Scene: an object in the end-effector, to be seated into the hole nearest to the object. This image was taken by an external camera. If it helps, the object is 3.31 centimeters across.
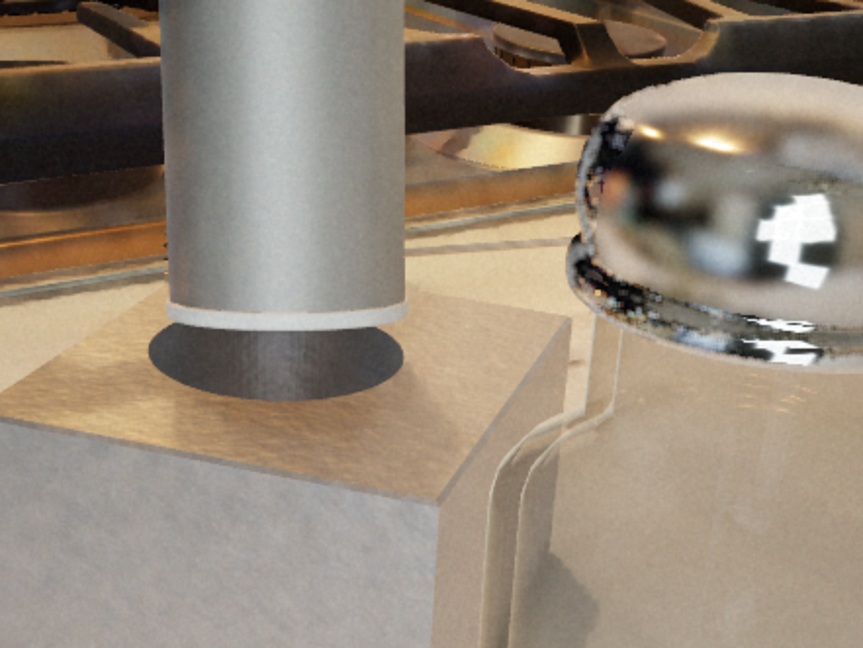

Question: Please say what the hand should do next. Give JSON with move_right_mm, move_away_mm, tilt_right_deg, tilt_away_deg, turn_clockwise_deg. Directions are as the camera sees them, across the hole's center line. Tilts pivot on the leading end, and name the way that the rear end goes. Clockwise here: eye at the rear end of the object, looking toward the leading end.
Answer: {"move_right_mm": -1.5, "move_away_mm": 2.6, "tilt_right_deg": 2, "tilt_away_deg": -14, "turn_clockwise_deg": 0}

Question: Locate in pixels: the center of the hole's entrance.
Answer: [277, 350]

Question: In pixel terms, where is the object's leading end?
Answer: [288, 315]

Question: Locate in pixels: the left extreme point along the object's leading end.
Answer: [166, 316]

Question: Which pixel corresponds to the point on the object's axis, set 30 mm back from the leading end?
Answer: [284, 93]

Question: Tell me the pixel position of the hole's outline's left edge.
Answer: [147, 347]

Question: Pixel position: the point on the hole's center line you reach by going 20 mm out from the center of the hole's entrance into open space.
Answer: [279, 214]

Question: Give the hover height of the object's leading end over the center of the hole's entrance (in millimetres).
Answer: 6.3 mm

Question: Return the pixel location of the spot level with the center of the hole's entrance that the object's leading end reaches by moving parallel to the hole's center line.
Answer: [288, 357]
